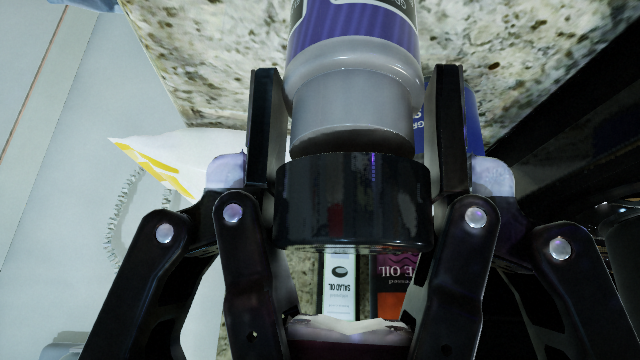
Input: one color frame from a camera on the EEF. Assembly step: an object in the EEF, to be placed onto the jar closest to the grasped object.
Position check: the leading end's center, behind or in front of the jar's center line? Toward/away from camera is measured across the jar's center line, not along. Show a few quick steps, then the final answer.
Leading end at [351, 176], jar at [351, 157]
Gap along the axis ≈ 7.4 mm
Pushed straight on, it lands at [351, 154]
Its miss has a component of 3.4 px toward the viewer
Scale that way ≈ 1.44 px/mm
Offset = 3.4 / 1.44 = 2.4 mm
Answer: In front
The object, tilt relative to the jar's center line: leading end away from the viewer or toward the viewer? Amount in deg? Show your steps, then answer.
If it were straight, the object would be seen about 67° from end-on
It's seen about 75° from end-on
Its back end leans 75 - 67 = 8° away from the viewer, so its leading end points toward the viewer
Answer: Toward, 8°
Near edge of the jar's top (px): [351, 124]
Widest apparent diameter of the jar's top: 127 px
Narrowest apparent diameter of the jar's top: 56 px
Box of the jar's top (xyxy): [288, 124, 415, 181]
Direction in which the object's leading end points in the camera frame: [0.02, -0.97, 0.25]
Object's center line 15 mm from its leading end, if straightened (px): [351, 225]
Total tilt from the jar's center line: 8°
